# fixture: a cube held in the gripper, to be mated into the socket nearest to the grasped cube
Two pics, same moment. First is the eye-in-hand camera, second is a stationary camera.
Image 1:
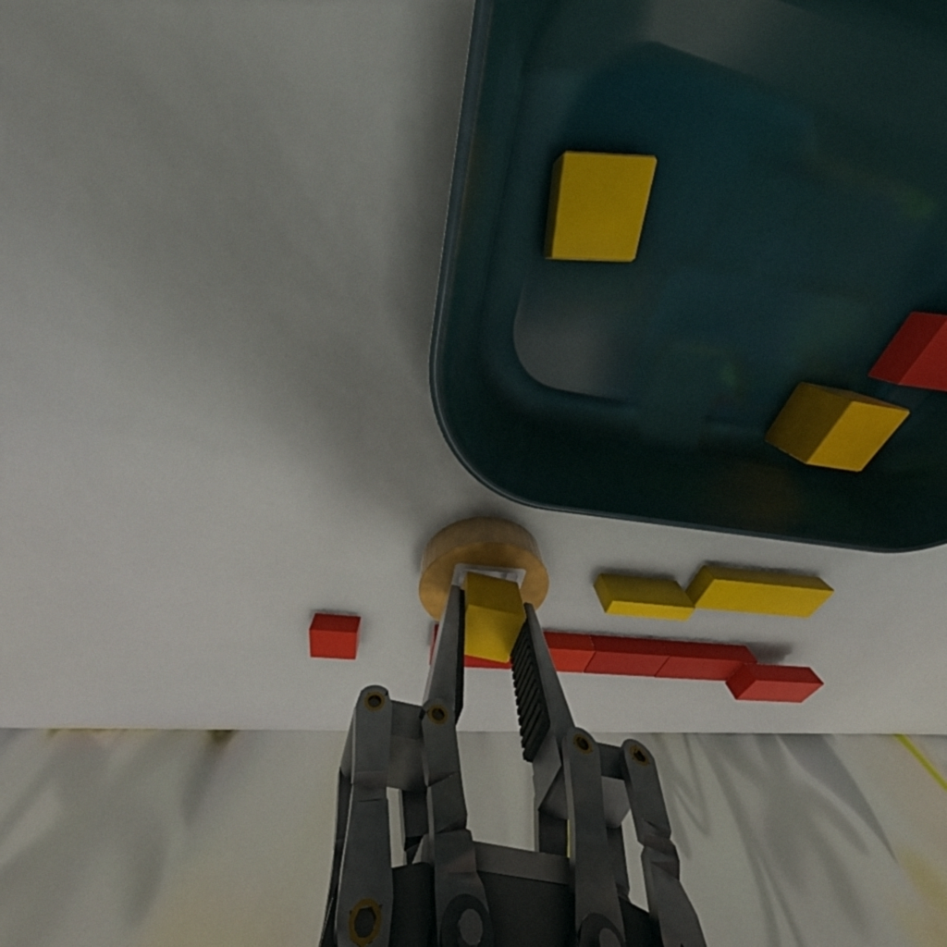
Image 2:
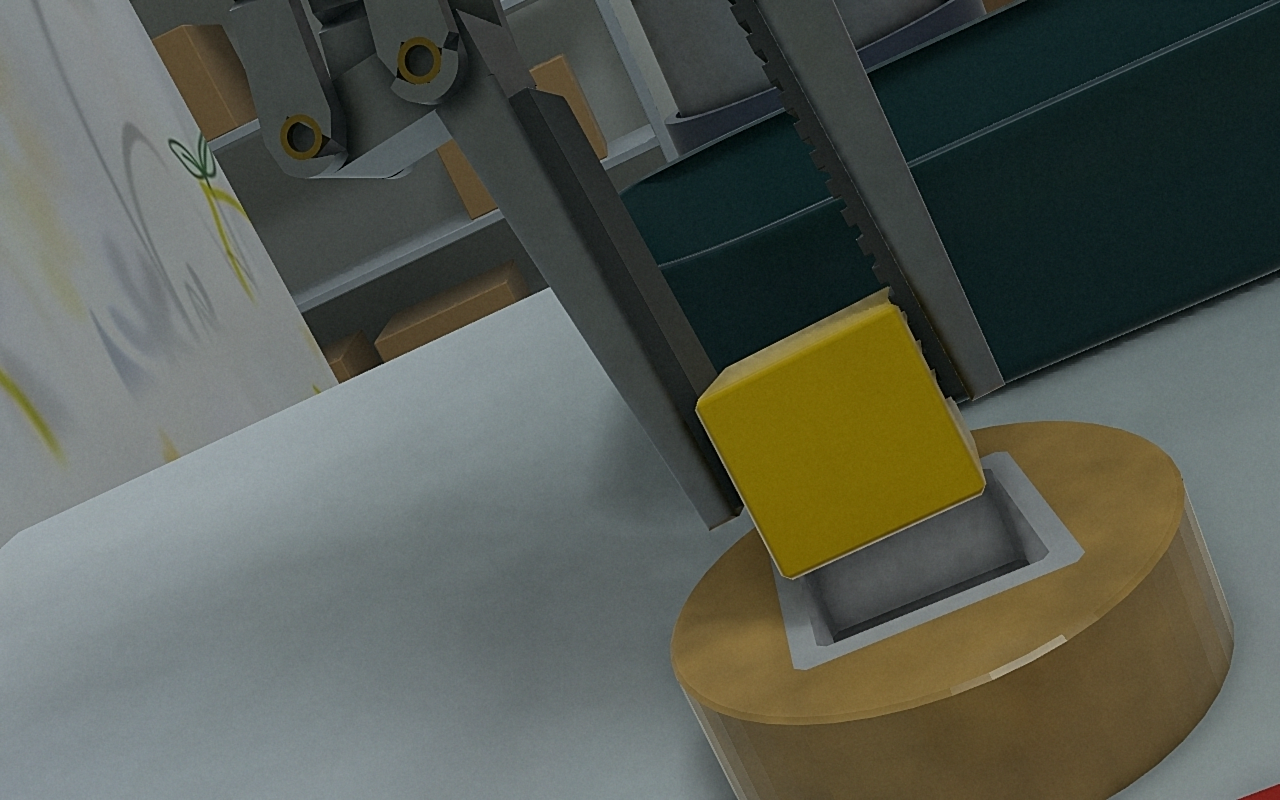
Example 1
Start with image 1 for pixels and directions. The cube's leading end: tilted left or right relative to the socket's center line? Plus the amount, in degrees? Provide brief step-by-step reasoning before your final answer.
Leading end at [484, 598]
20 mm back along its center line: [487, 624]
If it were straight, that would be at [488, 630]
The difference has a component of 0.3 px left
At about 2.03 px/mm, that's 0.3 / 2.03 = 0.1 mm
Its back end leans asin(0.1 / 20) = 0° that way
So: 0°

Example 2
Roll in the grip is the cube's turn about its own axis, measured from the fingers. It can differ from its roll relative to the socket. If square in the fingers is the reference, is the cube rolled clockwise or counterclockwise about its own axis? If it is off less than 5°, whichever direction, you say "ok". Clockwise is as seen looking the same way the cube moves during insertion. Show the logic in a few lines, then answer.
Across its leading end, its midline runs from [459, 592] to [510, 603]
Square in the fingers, that would run from [459, 592] to [510, 603]
So it's rolled about 0°
So: ok

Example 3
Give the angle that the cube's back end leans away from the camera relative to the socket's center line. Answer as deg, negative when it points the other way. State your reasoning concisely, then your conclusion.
If it were straight, the cube would be seen about 51° from end-on
It's seen about 39° from end-on
Its back end leans 51 - 39 = 12° towards the camera, so its leading end points away from the camera
So: -12

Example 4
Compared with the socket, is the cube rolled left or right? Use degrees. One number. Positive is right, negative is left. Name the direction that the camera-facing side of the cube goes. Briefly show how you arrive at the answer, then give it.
Across its leading end, its midline runs from [459, 592] to [510, 603]
Matched to the socket, that would run from [458, 594] to [510, 601]
So it's rolled about 6° right
So: 6

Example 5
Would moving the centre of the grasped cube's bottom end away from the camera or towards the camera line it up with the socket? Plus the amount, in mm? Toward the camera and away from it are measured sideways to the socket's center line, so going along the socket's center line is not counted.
away, 2.2 mm

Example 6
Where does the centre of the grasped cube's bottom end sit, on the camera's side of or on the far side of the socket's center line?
camera's side
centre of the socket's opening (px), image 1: [484, 591]
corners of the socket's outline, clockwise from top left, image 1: [461, 568], [518, 573], [505, 612], [452, 608]
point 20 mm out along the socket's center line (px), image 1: [487, 623]
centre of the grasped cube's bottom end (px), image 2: [886, 511]
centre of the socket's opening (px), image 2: [909, 551]
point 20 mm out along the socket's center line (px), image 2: [855, 426]
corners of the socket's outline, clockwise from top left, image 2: [791, 547], [988, 465], [1052, 555], [817, 649]
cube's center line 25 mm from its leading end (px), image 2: [804, 351]
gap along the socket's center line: 6.0 mm
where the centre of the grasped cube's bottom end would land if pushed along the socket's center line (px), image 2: [902, 546]
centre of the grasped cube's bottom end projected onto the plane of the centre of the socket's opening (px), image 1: [484, 589]

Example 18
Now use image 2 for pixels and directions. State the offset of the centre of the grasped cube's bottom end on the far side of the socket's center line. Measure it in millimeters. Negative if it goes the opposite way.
2.0

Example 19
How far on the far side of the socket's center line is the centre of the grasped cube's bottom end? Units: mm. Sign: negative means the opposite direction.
2.0
